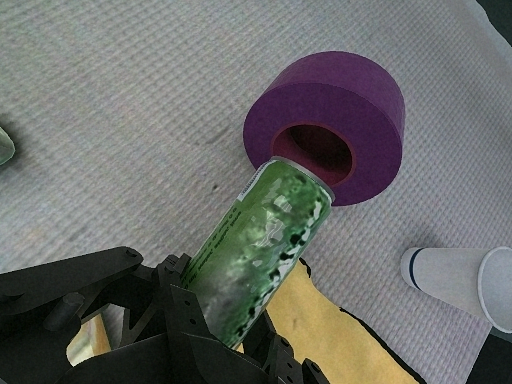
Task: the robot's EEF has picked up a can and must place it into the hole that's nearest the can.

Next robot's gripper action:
Swing the can's rear end 11 degrees right and 25 degrees closer to the camera, pivoting on its leading end. Move the can 5 mm farther from the camera. Then push it straight in.
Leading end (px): (301, 179)
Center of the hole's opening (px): (309, 159)
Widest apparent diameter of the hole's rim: 81 px
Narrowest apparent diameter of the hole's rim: 60 px
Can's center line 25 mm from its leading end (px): (280, 208)
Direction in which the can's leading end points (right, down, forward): [0.59, -0.81, 0.08]
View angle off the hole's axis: 44 degrees
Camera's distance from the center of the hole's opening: 16.6 cm
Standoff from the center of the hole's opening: 26 mm
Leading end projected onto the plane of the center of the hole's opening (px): (312, 155)
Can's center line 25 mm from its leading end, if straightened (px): (288, 207)
